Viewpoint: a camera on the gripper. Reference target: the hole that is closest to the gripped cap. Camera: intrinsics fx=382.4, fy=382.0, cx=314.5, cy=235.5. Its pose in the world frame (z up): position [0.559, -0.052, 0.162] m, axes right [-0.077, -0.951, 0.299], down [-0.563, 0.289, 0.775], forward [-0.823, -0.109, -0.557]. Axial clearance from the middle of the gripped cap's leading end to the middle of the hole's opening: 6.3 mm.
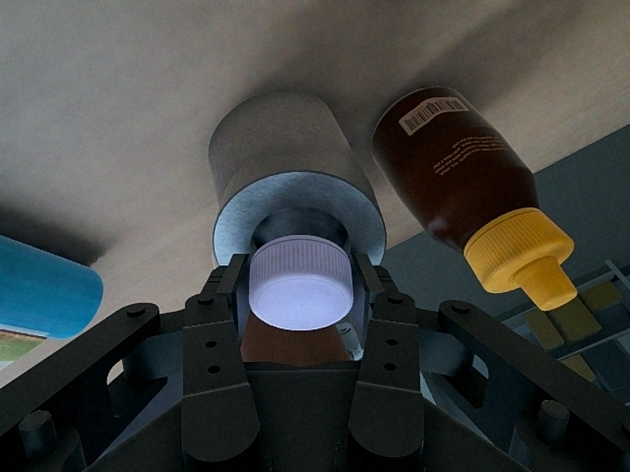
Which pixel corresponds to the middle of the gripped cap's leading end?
[300, 267]

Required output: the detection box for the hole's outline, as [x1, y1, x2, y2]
[249, 206, 350, 286]

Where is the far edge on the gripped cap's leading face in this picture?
[301, 295]

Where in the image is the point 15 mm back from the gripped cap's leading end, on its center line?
[300, 297]

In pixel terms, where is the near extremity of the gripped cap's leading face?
[299, 232]

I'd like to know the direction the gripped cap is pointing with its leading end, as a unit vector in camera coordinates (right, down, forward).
[-0.03, -0.73, 0.69]

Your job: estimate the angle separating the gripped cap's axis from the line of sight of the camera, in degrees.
51 degrees

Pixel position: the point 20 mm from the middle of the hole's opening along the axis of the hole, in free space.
[301, 281]

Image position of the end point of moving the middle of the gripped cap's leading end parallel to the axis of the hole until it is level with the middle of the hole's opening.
[300, 257]

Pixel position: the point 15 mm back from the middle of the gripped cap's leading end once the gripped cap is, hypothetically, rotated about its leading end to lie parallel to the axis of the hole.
[301, 292]

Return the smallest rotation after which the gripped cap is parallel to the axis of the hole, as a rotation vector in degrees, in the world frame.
[2, 10, -3]

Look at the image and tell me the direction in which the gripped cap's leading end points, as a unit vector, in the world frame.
[-0.16, -0.26, -0.95]

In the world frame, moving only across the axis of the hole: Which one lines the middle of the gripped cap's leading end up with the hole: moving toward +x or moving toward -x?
+x

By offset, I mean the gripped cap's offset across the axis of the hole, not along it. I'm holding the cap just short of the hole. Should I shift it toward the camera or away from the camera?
I should shift it toward the camera.

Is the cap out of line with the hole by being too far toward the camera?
No

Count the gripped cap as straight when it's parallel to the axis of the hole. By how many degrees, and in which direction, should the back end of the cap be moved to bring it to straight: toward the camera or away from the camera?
11°, toward the camera

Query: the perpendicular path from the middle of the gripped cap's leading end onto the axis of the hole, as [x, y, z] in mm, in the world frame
[4.3, -0.9, -1.3]
